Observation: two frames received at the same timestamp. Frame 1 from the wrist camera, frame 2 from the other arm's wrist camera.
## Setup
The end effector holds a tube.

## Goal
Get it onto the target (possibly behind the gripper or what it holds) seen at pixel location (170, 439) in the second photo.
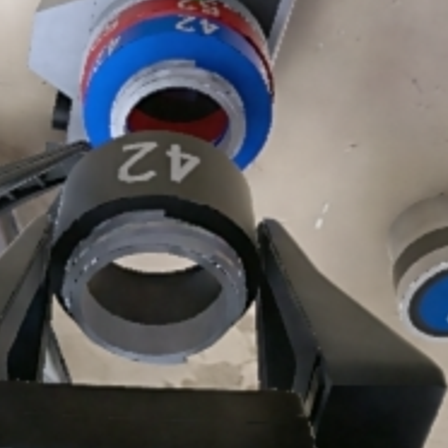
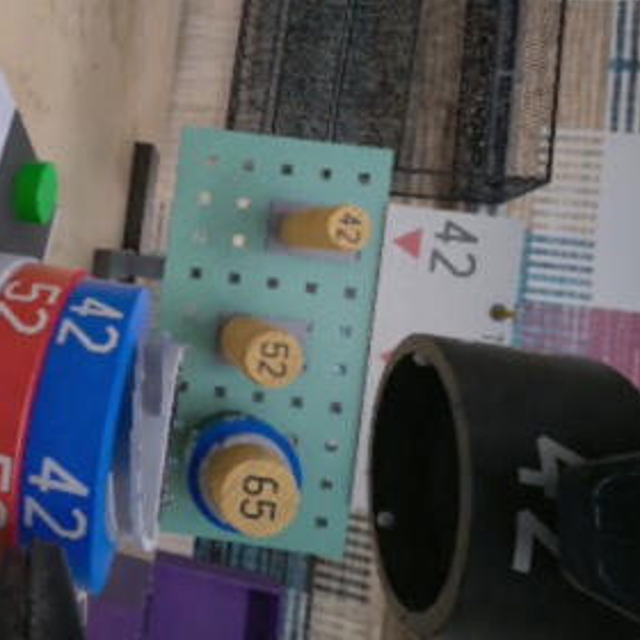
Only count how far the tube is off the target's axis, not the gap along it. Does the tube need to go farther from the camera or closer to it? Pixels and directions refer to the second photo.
Farther from the camera, by 5.3 mm.
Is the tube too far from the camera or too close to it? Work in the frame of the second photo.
Too close to the camera, by 5.3 mm.
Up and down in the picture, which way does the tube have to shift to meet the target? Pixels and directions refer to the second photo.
Down
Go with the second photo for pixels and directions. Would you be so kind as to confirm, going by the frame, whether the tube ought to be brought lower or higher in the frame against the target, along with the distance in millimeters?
Lower, 2.8 mm
